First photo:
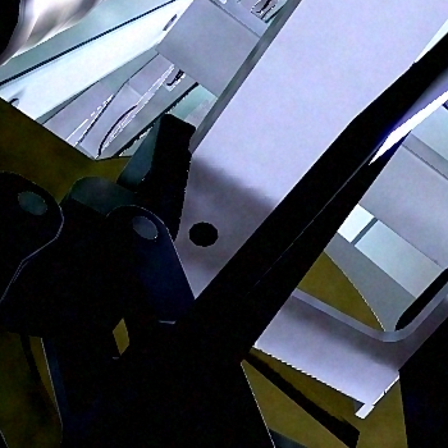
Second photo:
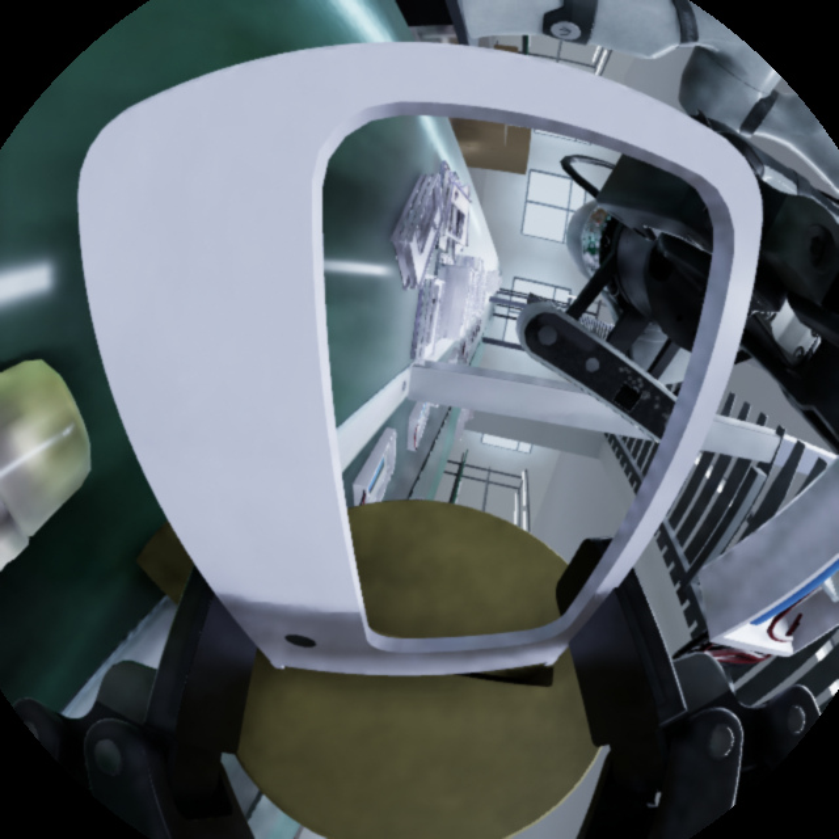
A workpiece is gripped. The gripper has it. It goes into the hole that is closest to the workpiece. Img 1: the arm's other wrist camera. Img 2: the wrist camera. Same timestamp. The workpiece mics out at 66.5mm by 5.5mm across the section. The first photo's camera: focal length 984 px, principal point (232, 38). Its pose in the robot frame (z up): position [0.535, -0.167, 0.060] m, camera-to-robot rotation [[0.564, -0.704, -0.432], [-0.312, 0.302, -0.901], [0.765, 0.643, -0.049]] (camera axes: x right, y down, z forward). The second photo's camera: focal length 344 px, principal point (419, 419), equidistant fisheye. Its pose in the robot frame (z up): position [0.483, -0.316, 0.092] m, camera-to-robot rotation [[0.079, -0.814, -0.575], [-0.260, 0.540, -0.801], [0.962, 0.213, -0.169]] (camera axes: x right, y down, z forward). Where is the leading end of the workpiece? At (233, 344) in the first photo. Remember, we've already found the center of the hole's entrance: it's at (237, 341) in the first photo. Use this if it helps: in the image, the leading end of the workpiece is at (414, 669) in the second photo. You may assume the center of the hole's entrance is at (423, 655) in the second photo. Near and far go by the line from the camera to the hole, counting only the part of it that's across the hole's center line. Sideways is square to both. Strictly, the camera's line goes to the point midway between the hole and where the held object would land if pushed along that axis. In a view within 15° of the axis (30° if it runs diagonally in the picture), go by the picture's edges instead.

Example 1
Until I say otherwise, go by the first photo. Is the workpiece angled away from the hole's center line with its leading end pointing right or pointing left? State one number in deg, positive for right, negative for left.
5
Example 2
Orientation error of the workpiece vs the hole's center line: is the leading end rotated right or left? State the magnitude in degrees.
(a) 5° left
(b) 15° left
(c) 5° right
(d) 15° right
c
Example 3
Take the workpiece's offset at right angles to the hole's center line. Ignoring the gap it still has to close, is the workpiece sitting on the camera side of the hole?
Yes
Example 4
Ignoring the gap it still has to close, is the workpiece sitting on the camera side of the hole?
Yes
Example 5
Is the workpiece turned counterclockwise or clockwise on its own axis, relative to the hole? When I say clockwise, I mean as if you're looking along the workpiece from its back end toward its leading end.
Counterclockwise
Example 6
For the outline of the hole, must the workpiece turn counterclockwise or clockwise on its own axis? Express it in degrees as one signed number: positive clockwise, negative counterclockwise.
16
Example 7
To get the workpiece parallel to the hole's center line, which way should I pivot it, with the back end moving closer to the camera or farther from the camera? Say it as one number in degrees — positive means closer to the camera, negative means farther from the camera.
3
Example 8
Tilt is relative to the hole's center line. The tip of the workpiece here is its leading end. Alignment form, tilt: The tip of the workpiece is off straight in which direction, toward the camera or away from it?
The tip is off straight by 3° toward the camera.
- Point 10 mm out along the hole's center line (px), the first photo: (264, 314)
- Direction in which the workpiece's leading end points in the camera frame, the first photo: [-0.53, 0.77, 0.37]
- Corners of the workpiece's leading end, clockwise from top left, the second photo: (278, 649), (547, 647), (552, 664), (275, 667)
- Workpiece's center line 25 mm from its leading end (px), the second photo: (417, 627)
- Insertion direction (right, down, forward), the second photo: [-0.08, 0.81, 0.57]
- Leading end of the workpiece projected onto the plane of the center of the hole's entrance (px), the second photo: (414, 671)
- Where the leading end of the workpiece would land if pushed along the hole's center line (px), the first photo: (227, 351)
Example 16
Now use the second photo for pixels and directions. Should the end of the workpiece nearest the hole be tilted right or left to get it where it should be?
left
